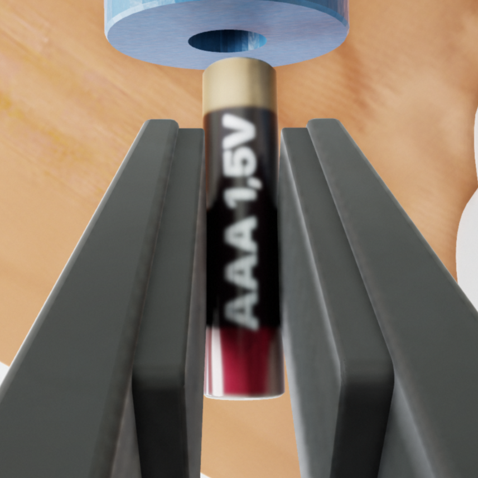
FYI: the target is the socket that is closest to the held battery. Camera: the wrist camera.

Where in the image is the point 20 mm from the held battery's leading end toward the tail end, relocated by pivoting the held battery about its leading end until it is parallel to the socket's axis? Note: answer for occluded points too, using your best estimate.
[241, 206]
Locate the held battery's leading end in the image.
[239, 63]
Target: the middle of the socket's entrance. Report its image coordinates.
[227, 41]
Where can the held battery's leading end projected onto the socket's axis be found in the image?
[227, 68]
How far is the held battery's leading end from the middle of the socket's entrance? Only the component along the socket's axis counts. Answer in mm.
4 mm
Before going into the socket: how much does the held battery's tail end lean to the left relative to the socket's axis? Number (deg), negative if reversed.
0
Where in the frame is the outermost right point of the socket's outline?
[266, 41]
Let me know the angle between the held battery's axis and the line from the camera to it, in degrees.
64
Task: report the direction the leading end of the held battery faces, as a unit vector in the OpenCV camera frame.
[-0.01, -0.98, 0.20]
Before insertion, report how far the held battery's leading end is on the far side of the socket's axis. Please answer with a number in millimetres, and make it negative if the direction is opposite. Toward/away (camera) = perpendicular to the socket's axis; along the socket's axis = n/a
-3
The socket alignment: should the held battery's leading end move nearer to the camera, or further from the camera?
further
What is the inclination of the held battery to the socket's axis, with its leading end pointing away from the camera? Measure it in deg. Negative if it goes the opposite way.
12
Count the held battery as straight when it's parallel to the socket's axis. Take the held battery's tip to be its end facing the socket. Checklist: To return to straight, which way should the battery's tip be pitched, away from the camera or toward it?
The tip should be pitched 12° toward the camera.
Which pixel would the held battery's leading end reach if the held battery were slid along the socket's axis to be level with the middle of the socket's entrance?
[239, 36]
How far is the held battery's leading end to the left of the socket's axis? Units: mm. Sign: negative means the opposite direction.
-2
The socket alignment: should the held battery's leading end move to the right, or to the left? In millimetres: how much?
2 mm left
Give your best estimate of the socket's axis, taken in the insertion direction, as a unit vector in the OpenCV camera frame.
[-0.02, -1.00, 0.00]
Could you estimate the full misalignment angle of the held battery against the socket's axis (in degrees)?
12
